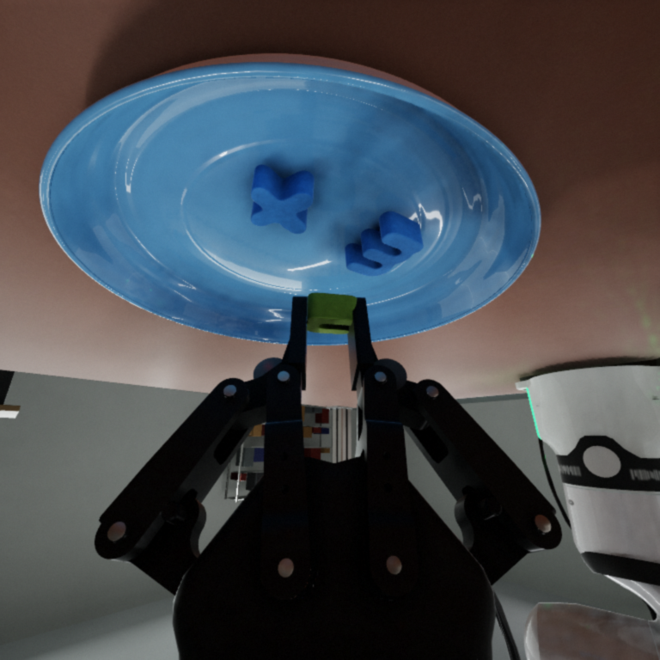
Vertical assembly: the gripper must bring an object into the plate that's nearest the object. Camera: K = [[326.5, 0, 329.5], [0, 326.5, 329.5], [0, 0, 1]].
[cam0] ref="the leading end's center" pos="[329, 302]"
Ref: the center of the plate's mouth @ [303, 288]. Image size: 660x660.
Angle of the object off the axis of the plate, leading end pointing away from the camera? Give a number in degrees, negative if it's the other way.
-1

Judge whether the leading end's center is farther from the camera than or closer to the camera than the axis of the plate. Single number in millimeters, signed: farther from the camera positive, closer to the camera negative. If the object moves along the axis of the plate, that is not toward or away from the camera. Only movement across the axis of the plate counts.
-3

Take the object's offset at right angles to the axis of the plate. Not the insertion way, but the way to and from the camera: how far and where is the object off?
3 mm too close to the camera

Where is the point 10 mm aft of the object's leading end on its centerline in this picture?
[329, 322]

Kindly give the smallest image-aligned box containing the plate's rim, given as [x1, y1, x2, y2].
[50, 81, 532, 344]

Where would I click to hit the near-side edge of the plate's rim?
[291, 79]

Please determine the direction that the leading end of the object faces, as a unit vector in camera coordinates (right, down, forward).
[0.01, -0.95, 0.31]

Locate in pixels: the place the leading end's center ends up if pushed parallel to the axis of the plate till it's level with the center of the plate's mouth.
[329, 286]

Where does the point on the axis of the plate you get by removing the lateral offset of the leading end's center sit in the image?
[302, 304]
